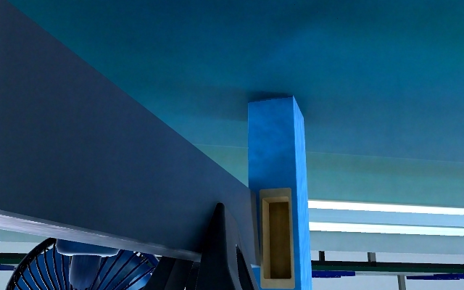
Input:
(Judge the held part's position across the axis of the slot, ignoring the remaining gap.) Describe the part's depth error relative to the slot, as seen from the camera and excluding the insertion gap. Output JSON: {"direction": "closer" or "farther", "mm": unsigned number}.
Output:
{"direction": "farther", "mm": 13}

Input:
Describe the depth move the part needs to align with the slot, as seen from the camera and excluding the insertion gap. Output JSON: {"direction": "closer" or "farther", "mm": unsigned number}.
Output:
{"direction": "closer", "mm": 13}

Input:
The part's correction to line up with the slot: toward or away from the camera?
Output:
Toward

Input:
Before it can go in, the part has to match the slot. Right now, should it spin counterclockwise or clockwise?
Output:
clockwise

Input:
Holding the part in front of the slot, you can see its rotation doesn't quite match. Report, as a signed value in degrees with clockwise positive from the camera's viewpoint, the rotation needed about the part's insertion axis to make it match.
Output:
+4 degrees

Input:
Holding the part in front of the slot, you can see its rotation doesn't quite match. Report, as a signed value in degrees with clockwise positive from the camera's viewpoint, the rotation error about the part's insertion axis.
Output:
-4 degrees
